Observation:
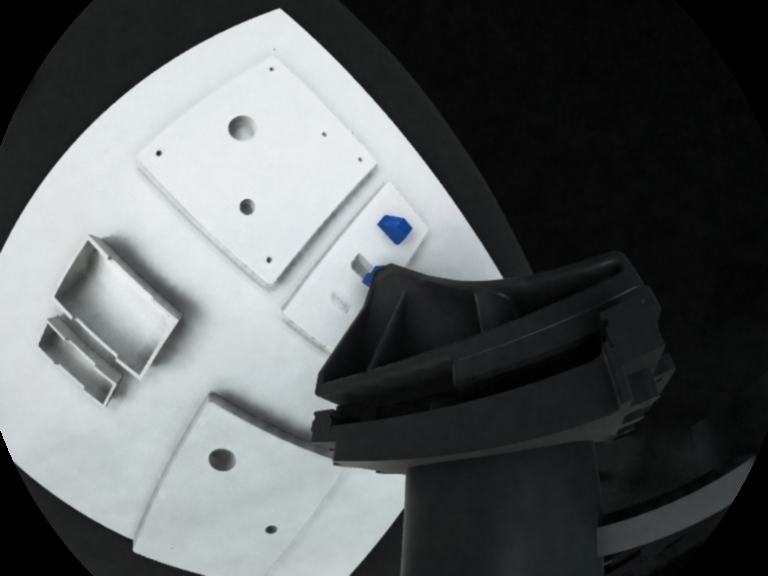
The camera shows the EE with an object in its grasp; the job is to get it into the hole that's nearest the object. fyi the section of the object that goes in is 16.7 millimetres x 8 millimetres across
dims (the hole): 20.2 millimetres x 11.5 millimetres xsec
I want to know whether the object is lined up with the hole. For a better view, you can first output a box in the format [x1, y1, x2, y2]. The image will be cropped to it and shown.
[320, 240, 430, 350]
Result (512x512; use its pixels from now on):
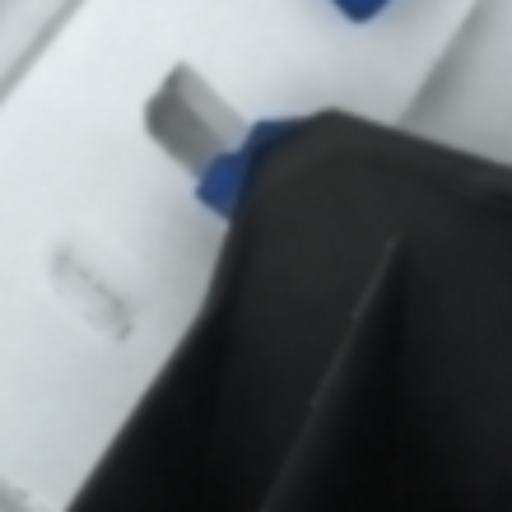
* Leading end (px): [250, 204]
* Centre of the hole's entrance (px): [208, 135]
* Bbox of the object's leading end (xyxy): [194, 154, 296, 259]
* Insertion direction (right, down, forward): [-0.58, -0.03, 0.82]
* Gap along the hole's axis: 11.6 mm
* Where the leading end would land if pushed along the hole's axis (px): [204, 202]

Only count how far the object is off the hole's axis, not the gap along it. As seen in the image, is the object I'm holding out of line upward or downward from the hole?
downward

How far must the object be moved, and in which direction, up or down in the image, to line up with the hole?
9.3 mm up

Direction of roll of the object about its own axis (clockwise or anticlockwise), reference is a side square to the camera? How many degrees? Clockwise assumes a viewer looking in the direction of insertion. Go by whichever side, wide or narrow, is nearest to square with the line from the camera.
32 deg clockwise
